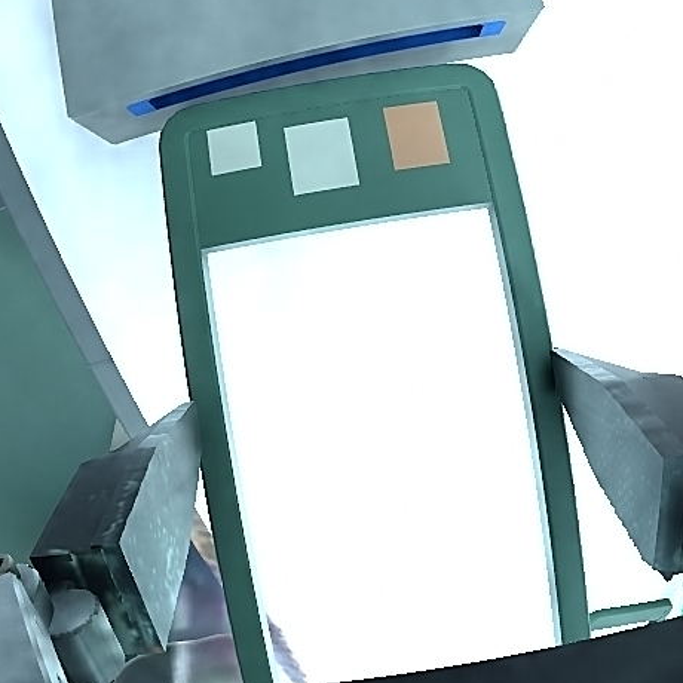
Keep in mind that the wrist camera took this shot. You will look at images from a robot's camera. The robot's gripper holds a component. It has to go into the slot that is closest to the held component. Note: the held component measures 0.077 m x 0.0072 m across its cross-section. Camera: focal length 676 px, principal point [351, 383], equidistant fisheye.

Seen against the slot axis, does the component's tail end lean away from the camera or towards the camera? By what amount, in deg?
Towards, 9.1°
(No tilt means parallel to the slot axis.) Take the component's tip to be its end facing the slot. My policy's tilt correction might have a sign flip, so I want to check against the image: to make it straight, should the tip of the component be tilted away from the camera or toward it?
The tip should be tilted toward the camera.
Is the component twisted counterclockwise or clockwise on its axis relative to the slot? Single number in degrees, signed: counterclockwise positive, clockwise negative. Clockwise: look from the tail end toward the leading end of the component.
-1.0
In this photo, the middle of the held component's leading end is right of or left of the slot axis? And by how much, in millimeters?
0 mm
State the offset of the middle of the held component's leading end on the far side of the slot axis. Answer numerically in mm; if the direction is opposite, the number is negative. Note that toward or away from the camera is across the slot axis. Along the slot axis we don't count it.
+2
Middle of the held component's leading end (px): [322, 85]
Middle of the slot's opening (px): [316, 61]
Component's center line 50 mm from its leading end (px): [359, 296]
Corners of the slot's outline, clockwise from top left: [146, 100], [484, 23], [478, 36], [156, 109]
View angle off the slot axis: 69.5°
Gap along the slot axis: 6 mm
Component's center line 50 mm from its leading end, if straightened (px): [372, 296]
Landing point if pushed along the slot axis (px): [317, 63]
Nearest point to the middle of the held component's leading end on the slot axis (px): [321, 82]
